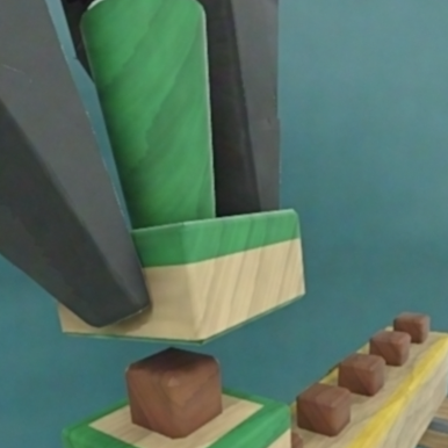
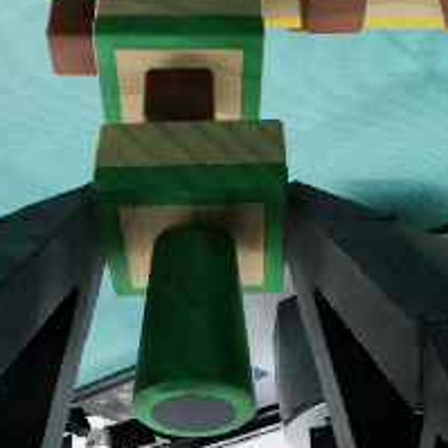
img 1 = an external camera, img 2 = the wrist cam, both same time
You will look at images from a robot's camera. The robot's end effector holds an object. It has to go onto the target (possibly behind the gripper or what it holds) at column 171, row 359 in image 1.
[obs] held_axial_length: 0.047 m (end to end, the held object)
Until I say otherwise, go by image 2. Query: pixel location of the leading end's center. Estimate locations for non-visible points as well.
(194, 177)
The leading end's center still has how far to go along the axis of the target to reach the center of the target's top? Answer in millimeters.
7.6 mm
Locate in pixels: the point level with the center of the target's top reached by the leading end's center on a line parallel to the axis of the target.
(195, 144)
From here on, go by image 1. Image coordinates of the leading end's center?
(187, 316)
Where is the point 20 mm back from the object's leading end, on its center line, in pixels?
(169, 200)
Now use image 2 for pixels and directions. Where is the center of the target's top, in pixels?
(179, 137)
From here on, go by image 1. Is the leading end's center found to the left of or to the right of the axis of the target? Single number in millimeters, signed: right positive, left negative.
+3.6
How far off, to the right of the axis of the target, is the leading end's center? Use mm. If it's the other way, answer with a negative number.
+3.6
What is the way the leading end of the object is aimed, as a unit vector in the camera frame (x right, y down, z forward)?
[0.14, 0.96, 0.24]
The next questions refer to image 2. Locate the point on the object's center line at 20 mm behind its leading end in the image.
(194, 268)
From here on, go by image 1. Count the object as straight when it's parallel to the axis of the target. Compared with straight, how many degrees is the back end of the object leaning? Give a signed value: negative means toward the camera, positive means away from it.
+4°
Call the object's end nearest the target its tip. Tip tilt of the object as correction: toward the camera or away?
As correction, the tip should be tilted 4° away from the camera.
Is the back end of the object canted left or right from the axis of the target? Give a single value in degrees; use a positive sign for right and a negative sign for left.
-4
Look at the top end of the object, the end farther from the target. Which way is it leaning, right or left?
Left
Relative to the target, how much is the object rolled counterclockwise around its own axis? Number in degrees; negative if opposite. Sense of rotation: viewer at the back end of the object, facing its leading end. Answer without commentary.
+2
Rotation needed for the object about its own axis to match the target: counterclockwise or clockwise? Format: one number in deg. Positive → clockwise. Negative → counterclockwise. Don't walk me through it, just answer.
+2
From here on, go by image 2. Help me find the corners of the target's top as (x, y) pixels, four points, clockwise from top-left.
(142, 115), (213, 115), (213, 158), (146, 158)
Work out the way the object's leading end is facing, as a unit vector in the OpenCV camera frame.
[-0.02, -0.68, 0.73]
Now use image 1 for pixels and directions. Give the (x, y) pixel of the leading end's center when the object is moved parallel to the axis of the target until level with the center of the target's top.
(191, 356)
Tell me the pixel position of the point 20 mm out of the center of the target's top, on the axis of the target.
(160, 248)
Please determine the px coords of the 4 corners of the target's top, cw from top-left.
(121, 364), (170, 344), (220, 354), (173, 378)
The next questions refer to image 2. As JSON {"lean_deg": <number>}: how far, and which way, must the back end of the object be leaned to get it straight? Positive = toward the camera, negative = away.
{"lean_deg": -5}
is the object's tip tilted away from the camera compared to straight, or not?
yes
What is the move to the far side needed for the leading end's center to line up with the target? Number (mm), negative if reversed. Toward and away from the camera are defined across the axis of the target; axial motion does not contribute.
-2.0
